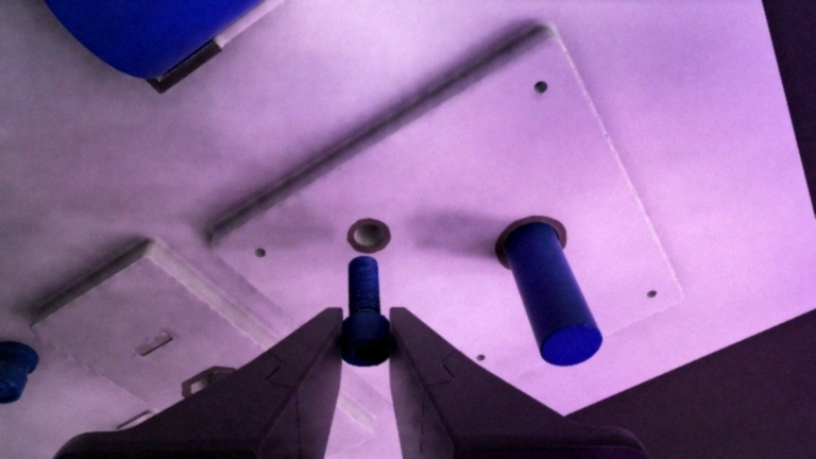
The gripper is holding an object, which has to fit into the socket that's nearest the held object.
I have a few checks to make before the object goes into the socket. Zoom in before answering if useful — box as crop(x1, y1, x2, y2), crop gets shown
crop(290, 220, 480, 410)
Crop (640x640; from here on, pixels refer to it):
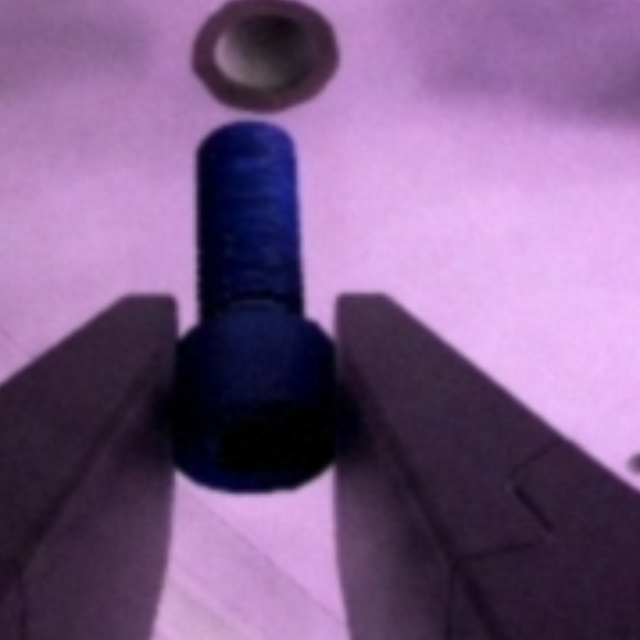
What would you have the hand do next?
Tilt the object's rear end 8 degrees toward the viewer, pivoting on its leading end. Shift the object 2.2 mm to the right. Then guide it straight in.
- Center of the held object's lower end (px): [246, 152]
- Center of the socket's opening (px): [265, 55]
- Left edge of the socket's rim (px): [214, 58]
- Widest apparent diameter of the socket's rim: 103 px
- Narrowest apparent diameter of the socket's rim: 80 px
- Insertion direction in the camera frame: [-0.10, -0.62, 0.78]
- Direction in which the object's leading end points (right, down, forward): [-0.08, -0.72, 0.69]
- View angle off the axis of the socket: 39 degrees
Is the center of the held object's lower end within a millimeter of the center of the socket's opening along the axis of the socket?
No
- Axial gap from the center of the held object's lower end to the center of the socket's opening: 12.7 mm
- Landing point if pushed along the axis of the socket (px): [239, 54]
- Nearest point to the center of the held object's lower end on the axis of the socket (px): [273, 153]
